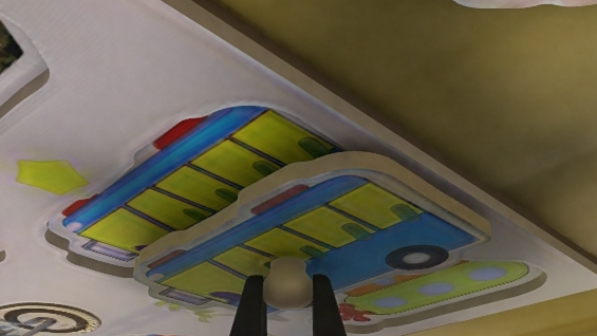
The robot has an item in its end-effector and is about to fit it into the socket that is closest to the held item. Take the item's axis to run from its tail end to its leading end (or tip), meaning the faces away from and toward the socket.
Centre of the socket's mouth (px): (209, 226)
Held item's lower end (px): (290, 253)
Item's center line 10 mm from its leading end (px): (290, 294)
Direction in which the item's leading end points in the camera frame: [0.00, -0.92, 0.39]
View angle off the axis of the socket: 64°
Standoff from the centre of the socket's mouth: 2 mm
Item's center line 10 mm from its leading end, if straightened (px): (290, 294)
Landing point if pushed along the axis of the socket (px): (290, 243)

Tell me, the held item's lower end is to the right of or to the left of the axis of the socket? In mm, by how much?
18 mm right

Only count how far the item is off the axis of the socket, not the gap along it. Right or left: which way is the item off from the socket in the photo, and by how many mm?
Right, 18 mm

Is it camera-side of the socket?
No.

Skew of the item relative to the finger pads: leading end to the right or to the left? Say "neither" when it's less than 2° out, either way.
neither
